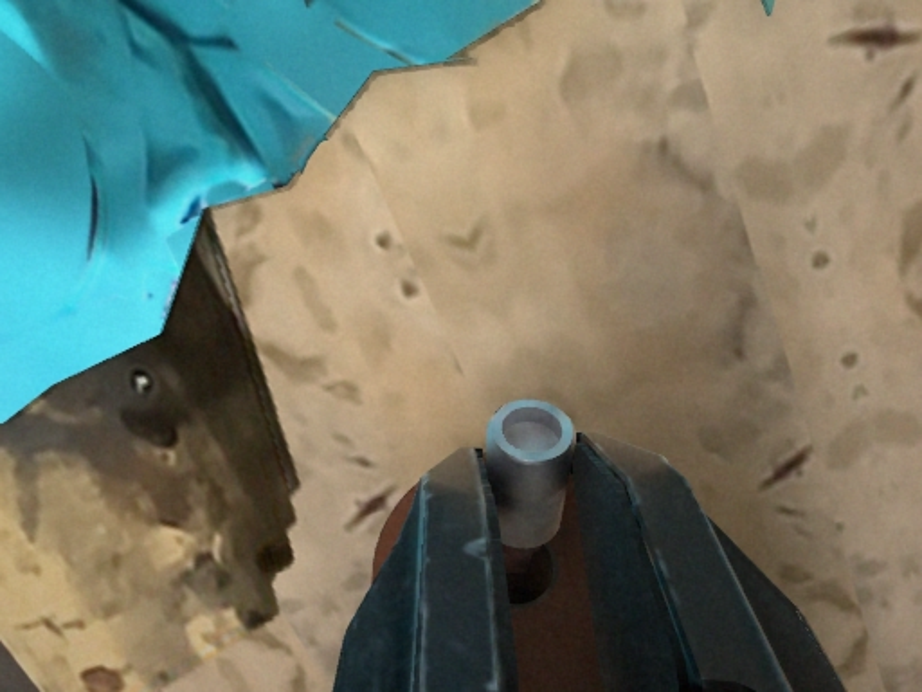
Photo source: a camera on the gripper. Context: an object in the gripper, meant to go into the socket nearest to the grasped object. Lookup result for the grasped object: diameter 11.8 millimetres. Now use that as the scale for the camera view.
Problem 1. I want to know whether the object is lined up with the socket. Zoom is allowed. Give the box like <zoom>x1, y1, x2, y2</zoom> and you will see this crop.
<zoom>320, 330, 660, 670</zoom>
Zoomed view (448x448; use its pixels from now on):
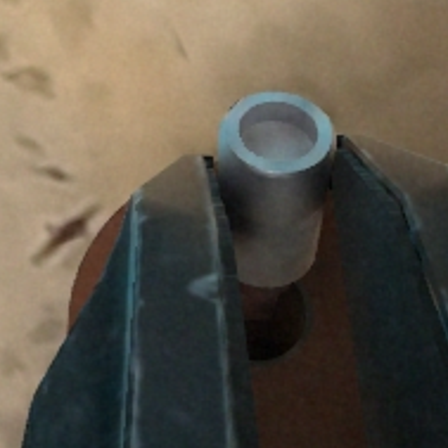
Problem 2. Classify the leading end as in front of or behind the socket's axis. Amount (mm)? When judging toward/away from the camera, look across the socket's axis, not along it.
in front, 4 mm
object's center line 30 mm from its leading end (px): (274, 162)
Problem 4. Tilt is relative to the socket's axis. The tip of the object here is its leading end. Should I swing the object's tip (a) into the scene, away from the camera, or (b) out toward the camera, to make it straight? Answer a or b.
a
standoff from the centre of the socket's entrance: 6 mm
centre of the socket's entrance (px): (255, 311)
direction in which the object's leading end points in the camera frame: [-0.02, 0.74, 0.67]
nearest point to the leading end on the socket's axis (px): (257, 287)
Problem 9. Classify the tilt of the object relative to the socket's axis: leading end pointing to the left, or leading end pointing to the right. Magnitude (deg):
left, 1°
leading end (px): (254, 317)
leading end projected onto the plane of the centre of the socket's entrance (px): (252, 340)
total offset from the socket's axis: 4 mm
